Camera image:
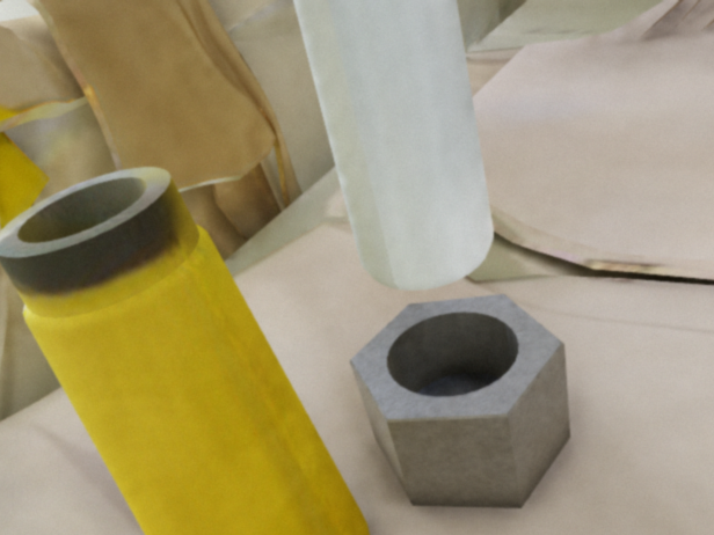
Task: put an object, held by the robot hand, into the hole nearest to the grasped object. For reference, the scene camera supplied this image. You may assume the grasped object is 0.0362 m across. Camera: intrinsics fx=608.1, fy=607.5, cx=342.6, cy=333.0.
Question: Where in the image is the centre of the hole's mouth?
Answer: (450, 351)
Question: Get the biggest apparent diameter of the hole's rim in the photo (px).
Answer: 133 px
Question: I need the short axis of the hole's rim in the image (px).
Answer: 82 px
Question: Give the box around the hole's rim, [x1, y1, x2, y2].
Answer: [386, 312, 518, 396]
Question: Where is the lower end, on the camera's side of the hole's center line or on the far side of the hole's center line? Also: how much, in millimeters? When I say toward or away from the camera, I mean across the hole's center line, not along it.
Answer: far side, 9.1 mm
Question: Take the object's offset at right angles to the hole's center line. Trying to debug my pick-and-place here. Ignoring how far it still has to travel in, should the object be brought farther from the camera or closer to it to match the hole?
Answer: Closer
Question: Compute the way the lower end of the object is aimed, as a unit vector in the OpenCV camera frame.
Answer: [0.26, 0.74, 0.62]
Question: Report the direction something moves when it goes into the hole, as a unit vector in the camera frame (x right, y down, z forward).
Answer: [0.26, 0.78, 0.57]
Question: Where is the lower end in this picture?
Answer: (427, 252)
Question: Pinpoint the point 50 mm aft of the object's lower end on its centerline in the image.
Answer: (387, 67)
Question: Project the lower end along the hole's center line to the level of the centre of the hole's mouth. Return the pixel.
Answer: (443, 333)
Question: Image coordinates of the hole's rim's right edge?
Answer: (517, 338)
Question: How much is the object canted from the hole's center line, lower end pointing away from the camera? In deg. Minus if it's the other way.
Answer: 4
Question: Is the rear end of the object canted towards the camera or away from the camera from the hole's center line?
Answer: towards
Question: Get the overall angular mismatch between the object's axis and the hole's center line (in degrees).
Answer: 4 degrees
